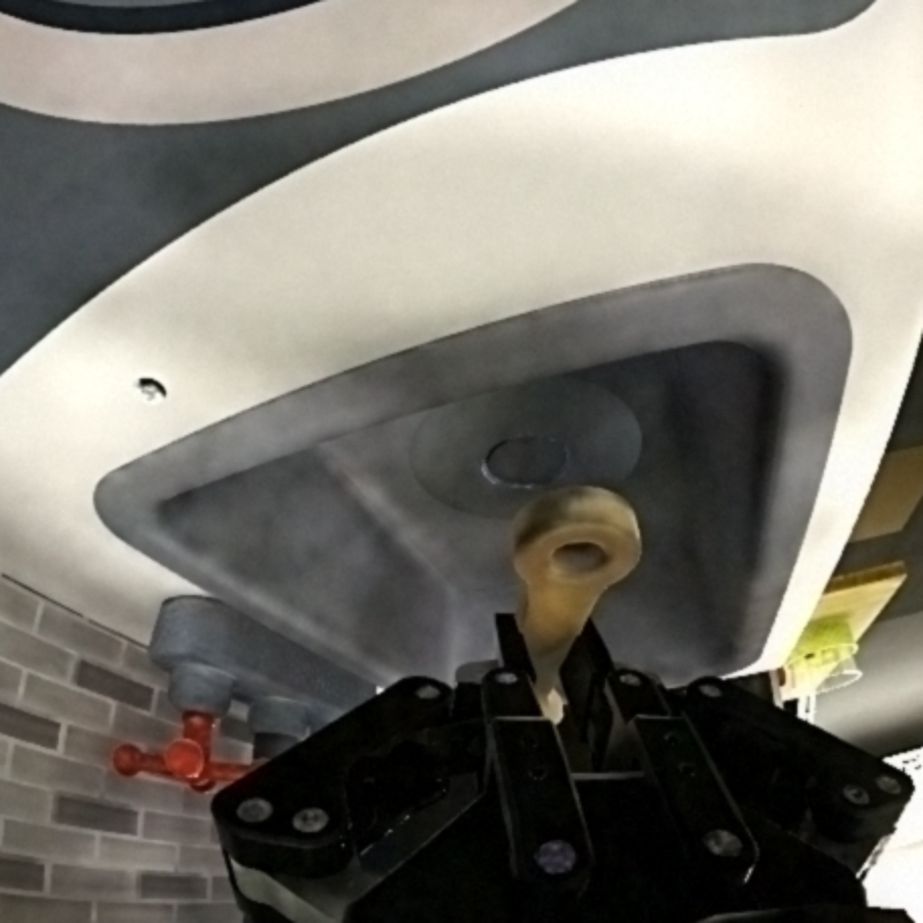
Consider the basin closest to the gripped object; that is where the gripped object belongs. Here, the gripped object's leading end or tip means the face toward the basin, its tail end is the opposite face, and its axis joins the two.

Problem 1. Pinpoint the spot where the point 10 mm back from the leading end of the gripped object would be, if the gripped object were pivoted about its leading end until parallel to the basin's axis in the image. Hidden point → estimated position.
(540, 680)
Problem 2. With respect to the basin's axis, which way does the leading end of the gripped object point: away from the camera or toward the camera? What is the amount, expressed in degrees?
8° away
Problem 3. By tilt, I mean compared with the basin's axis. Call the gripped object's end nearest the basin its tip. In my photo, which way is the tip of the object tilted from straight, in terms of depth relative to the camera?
Away from the camera
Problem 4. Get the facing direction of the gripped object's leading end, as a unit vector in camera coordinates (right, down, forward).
[0.02, -0.81, 0.58]
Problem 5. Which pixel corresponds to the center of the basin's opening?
(535, 621)
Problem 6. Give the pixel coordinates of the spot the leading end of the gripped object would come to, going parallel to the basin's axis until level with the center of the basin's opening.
(535, 610)
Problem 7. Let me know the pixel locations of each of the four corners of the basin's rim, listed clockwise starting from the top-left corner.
(127, 514), (792, 325), (732, 668), (449, 709)
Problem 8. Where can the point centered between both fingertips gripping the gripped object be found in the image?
(538, 644)
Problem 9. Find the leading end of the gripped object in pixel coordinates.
(538, 651)
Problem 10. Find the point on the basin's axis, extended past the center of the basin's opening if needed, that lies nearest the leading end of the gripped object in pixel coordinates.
(537, 660)
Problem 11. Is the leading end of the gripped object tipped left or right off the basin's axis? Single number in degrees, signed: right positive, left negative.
0
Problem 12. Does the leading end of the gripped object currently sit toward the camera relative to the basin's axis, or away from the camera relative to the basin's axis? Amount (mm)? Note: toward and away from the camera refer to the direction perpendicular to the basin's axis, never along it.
10.2 mm toward
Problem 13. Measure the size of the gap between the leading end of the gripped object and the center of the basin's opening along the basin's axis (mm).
14.7
